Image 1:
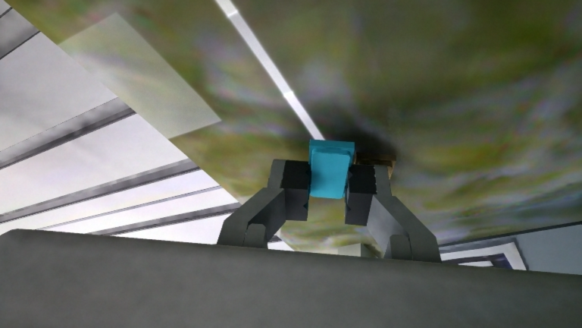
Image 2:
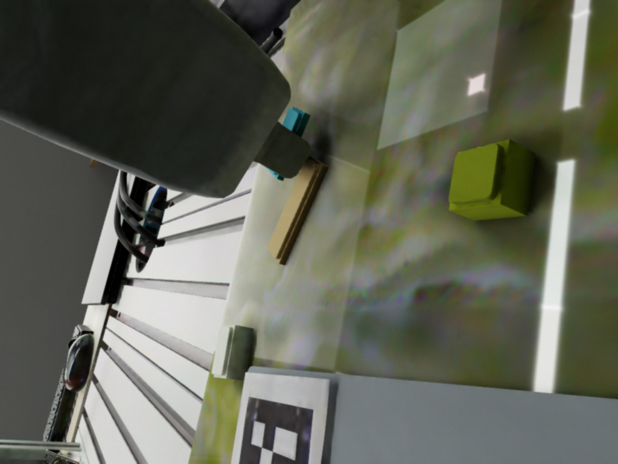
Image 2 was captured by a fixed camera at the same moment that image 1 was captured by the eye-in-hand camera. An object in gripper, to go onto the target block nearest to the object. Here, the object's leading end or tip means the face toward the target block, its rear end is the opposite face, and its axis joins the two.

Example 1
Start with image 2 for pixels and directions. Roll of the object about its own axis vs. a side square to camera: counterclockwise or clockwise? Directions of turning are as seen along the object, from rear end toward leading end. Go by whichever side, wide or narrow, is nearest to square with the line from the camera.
clockwise

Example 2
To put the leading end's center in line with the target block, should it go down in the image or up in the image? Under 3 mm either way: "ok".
down

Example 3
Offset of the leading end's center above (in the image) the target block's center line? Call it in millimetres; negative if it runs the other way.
26.9

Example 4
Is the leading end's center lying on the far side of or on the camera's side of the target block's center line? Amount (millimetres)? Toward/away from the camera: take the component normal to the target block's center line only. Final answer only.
far side, 14.4 mm

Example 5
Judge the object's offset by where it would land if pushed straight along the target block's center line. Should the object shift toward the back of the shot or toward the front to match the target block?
Toward the front

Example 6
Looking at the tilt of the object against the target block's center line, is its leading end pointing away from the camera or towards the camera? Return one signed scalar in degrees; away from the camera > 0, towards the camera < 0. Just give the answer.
1

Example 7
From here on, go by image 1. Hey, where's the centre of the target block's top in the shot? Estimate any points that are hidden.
(367, 195)

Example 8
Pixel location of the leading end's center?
(329, 167)

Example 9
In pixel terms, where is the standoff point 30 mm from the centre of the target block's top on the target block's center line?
(368, 259)

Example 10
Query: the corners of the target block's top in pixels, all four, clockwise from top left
(358, 163), (393, 166), (374, 221), (346, 219)

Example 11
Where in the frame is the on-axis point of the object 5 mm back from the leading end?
(328, 177)

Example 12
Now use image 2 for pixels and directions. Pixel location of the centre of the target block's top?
(290, 208)

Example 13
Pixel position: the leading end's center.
(291, 144)

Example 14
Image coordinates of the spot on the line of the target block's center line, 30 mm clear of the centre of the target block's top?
(228, 187)

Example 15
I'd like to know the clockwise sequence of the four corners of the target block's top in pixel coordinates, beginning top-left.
(305, 156), (317, 164), (275, 260), (266, 247)

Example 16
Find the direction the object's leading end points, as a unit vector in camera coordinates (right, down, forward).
[0.85, 0.25, 0.47]

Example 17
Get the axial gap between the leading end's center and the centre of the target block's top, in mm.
4.1 mm

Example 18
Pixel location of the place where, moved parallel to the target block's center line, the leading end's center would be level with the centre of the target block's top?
(298, 147)

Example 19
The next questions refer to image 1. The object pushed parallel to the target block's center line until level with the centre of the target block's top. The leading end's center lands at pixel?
(329, 158)
